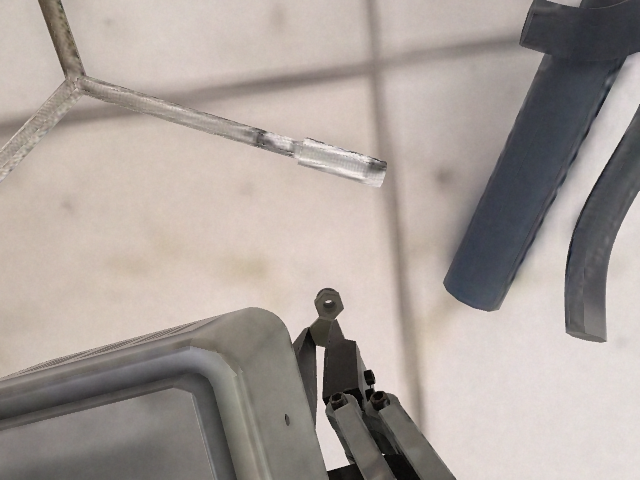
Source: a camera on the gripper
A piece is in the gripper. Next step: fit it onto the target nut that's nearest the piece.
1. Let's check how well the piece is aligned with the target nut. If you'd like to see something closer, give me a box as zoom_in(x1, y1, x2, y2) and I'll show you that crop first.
zoom_in(260, 270, 360, 370)
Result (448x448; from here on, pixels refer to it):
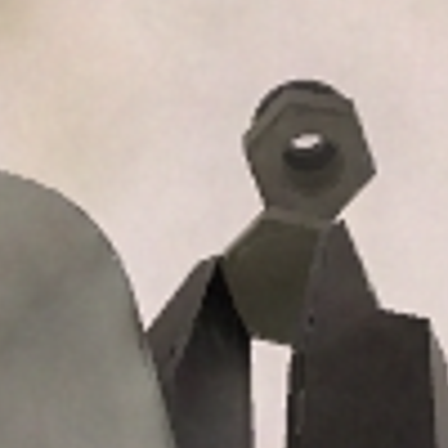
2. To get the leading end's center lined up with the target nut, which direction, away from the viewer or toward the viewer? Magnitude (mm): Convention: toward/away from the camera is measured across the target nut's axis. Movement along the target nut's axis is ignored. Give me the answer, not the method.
Away, 0.7 mm
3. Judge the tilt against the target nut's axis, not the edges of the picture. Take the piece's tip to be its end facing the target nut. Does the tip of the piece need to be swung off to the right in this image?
No.
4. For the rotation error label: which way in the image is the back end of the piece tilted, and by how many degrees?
Left, 7.2°
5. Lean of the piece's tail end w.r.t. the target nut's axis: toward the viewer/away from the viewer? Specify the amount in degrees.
Toward, 2.9 degrees
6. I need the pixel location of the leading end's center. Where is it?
[291, 269]
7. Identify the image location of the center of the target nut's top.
[310, 164]
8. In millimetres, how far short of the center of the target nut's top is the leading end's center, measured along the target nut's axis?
29.9 mm
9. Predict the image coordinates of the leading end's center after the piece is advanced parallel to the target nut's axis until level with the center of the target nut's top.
[280, 162]
